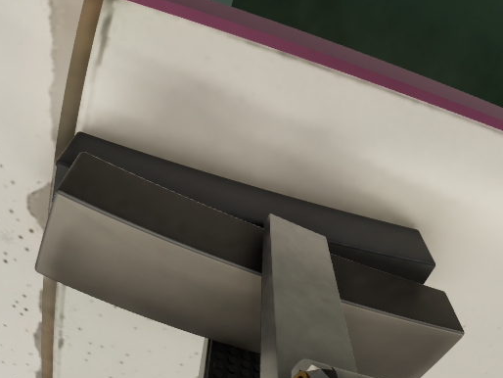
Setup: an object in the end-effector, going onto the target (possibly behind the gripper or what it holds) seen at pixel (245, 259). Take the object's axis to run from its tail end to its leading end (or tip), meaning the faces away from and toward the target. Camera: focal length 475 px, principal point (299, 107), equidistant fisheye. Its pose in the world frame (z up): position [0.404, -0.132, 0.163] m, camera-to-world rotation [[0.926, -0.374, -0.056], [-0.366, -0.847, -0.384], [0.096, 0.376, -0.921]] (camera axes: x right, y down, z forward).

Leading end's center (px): (263, 270)
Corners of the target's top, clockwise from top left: (54, 158), (439, 264), (399, 322), (45, 235)
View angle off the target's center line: 40 deg
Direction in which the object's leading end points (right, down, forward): [-0.10, -0.38, 0.92]
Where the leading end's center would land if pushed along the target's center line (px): (262, 261)
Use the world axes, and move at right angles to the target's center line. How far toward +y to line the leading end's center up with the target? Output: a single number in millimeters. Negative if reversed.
4
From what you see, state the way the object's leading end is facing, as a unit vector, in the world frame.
[0.00, 0.00, -1.00]
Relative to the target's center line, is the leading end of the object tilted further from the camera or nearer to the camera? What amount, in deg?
0 deg
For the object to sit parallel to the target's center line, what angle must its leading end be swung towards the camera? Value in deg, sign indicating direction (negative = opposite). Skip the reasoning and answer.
0
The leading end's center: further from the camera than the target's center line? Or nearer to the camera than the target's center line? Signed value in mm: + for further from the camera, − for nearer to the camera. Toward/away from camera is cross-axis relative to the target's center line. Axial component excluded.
2
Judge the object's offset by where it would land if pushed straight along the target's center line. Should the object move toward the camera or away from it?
toward
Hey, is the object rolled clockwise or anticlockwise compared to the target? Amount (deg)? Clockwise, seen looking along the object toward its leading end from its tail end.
8 deg clockwise
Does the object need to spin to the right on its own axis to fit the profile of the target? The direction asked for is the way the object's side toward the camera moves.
No
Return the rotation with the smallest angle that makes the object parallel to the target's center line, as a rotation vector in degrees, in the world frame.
[0, 0, 0]
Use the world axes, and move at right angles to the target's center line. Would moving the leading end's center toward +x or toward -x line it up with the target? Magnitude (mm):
5 mm -x
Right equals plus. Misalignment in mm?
6 mm
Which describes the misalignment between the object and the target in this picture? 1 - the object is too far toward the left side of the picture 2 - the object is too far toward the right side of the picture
2
